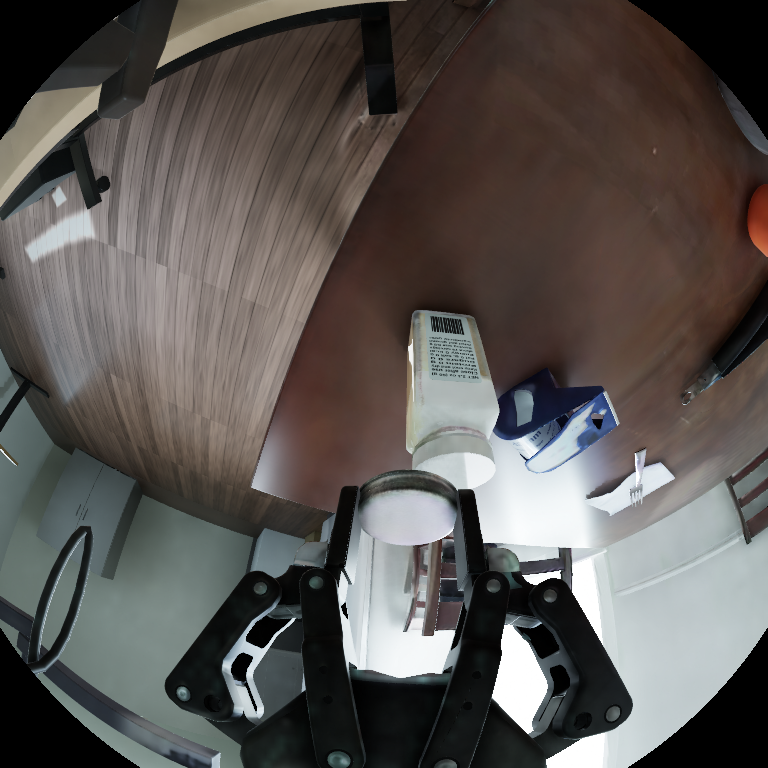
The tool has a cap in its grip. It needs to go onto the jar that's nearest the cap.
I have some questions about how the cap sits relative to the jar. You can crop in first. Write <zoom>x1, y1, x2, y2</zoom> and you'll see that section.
<zoom>310, 310, 620, 620</zoom>
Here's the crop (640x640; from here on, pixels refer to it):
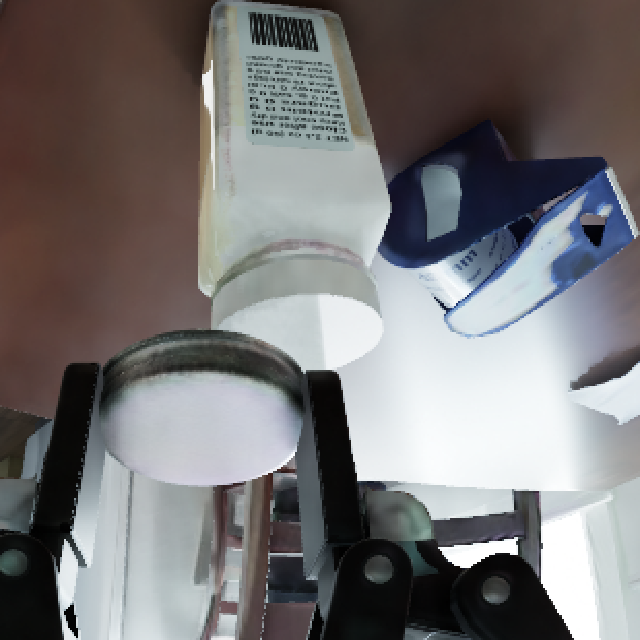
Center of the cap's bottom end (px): [202, 396]
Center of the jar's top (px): [297, 340]
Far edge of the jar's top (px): [294, 376]
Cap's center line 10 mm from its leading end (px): [201, 436]
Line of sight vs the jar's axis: 62 deg
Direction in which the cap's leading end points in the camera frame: [0.08, -0.53, 0.84]
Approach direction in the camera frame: [0.05, -0.71, 0.70]

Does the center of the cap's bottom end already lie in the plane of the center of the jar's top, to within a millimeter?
No
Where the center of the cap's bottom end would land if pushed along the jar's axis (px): [203, 341]

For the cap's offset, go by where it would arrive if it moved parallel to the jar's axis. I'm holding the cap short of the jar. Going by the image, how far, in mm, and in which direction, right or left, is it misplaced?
21 mm, left

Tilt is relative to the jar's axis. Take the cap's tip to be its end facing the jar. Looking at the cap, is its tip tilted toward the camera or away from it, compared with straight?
away

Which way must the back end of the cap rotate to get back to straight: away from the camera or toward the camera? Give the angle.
Away from the camera, 13°
